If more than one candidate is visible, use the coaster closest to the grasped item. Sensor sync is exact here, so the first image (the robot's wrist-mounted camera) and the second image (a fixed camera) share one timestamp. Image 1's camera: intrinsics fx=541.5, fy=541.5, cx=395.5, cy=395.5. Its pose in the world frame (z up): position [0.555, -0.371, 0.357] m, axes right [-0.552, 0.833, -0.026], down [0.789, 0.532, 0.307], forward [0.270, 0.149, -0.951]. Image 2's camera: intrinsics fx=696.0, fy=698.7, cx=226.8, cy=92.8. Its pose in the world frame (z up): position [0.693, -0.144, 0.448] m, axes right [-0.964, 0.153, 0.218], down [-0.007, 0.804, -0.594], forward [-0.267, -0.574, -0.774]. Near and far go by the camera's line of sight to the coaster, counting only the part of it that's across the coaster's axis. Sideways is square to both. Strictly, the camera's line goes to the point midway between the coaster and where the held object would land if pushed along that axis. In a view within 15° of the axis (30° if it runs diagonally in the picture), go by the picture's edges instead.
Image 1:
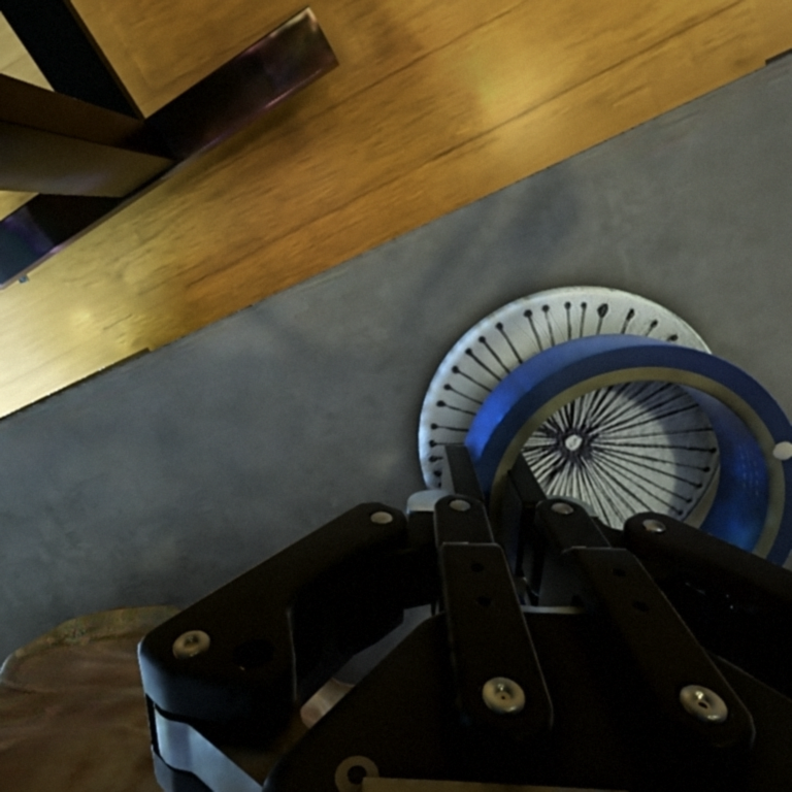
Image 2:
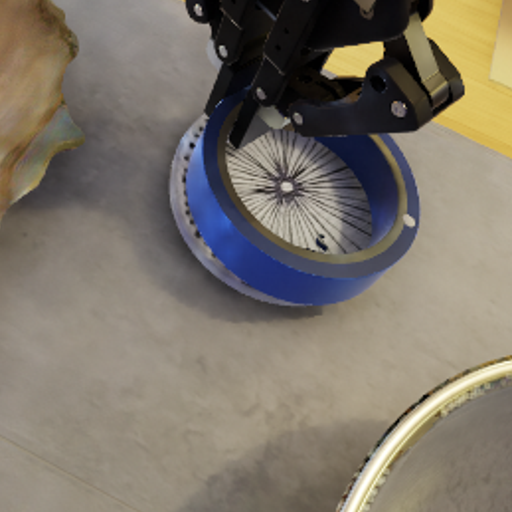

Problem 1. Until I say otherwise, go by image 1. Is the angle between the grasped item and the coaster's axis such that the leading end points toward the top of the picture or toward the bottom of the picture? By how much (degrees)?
Down, 6 degrees
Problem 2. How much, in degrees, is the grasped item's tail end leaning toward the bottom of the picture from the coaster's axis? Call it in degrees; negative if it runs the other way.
-6
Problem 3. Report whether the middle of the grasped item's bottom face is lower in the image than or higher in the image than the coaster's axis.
Lower
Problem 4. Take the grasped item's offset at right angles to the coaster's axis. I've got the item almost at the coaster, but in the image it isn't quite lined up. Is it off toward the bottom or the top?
bottom
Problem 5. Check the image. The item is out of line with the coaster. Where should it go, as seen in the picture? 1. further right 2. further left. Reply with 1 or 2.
2
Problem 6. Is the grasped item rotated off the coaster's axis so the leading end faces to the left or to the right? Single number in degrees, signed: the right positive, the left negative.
-1
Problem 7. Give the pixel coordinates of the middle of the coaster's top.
(572, 444)
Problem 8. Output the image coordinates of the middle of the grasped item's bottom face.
(603, 478)
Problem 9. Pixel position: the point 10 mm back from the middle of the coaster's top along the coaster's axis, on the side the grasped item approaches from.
(581, 456)
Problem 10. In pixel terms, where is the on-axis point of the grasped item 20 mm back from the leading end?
(629, 503)
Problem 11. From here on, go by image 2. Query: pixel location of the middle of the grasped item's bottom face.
(292, 199)
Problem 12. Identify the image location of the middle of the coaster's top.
(285, 187)
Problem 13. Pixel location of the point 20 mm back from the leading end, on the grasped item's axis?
(310, 174)
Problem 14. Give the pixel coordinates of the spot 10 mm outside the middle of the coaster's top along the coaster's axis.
(292, 175)
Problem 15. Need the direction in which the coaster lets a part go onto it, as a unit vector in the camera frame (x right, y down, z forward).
[-0.22, 0.59, 0.77]
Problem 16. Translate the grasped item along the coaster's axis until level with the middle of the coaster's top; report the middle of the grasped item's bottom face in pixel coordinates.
(286, 209)
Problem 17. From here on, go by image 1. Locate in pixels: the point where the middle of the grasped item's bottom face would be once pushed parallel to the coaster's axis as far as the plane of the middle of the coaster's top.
(594, 465)
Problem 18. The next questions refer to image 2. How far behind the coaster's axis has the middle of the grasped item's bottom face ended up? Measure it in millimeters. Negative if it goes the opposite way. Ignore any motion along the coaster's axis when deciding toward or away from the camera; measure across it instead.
-10
